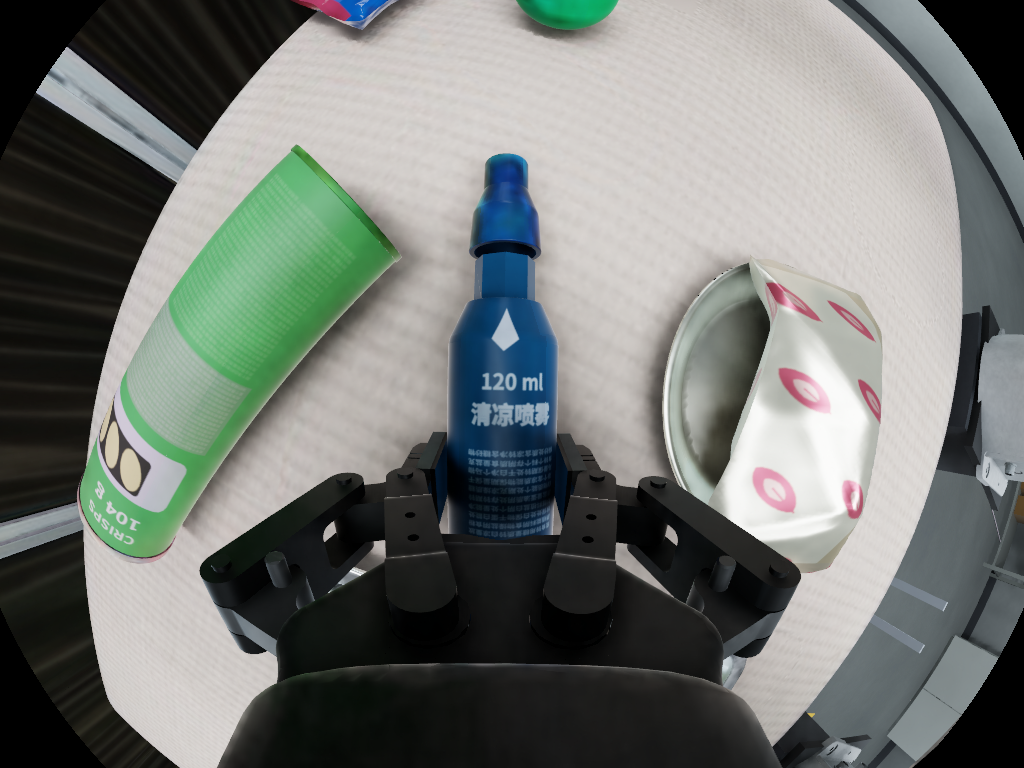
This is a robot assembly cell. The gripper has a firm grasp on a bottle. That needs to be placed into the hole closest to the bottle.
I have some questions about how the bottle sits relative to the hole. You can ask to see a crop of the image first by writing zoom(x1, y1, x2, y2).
zoom(400, 160, 720, 480)
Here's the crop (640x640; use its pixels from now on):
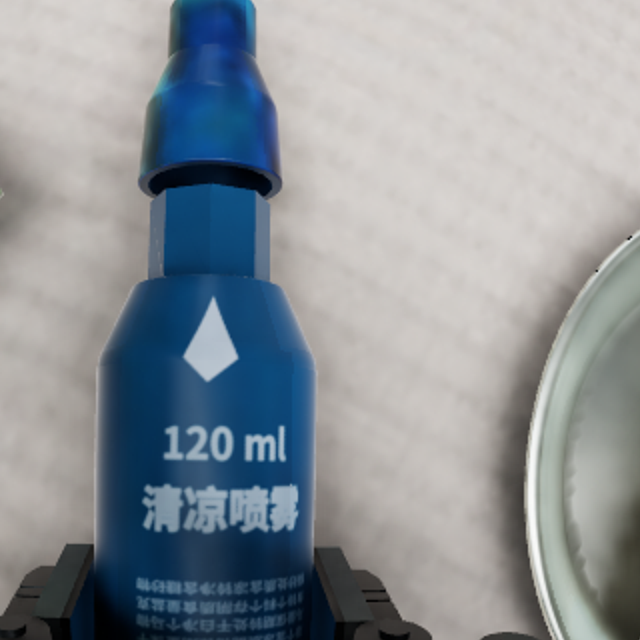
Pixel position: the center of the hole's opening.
[210, 186]
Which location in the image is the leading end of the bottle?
[210, 202]
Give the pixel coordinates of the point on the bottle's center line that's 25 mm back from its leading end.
[207, 326]
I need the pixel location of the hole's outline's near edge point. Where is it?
[210, 164]
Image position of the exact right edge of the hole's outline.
[272, 187]
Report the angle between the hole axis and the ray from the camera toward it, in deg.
70.2
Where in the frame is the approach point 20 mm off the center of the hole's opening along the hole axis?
[208, 282]
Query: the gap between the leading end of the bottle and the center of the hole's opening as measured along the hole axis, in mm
4.1
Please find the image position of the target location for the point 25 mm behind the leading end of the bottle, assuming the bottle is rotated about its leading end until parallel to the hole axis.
[208, 326]
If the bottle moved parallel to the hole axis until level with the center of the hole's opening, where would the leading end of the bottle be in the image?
[210, 183]
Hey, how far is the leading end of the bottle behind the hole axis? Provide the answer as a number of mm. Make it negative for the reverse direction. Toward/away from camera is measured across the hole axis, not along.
-1.7
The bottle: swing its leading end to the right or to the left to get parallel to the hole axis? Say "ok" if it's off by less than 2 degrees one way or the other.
ok
